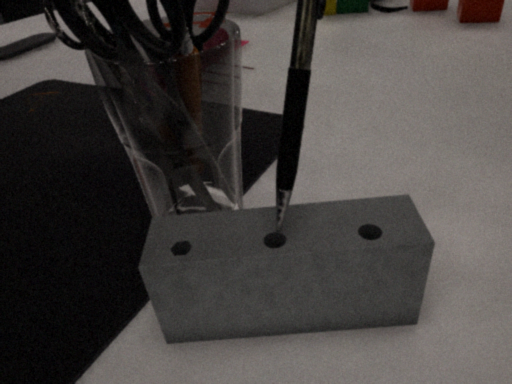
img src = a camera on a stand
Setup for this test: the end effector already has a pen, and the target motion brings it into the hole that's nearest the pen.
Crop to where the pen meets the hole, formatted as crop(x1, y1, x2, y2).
crop(230, 180, 330, 280)
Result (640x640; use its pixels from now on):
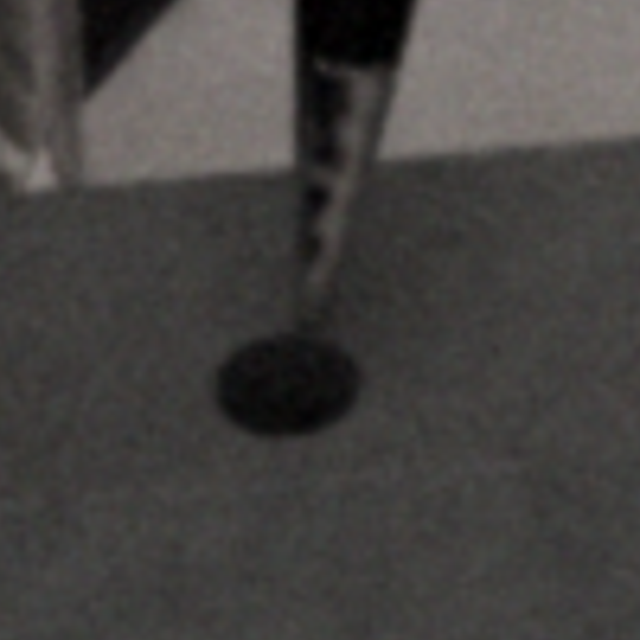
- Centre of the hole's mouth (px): (287, 384)
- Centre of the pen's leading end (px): (312, 328)
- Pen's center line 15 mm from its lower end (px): (339, 122)
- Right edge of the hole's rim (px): (362, 378)
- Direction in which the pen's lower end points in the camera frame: [-0.10, 0.93, 0.35]
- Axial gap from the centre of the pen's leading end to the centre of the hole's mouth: 2.6 mm
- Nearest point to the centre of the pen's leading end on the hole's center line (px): (284, 355)
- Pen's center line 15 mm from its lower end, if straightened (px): (298, 153)
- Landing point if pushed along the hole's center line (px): (314, 357)

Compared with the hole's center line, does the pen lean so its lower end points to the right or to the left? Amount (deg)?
11.0° left

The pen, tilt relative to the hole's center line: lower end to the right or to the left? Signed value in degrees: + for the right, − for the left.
-11.0

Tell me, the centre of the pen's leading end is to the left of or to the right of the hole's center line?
Right

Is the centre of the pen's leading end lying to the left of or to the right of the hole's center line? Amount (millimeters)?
2.0 mm right

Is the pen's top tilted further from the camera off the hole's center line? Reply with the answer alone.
Yes

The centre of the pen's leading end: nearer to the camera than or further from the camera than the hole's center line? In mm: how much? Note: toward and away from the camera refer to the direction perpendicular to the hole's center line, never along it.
2.5 mm further

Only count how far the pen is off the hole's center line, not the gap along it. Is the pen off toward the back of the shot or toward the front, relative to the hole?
Toward the back
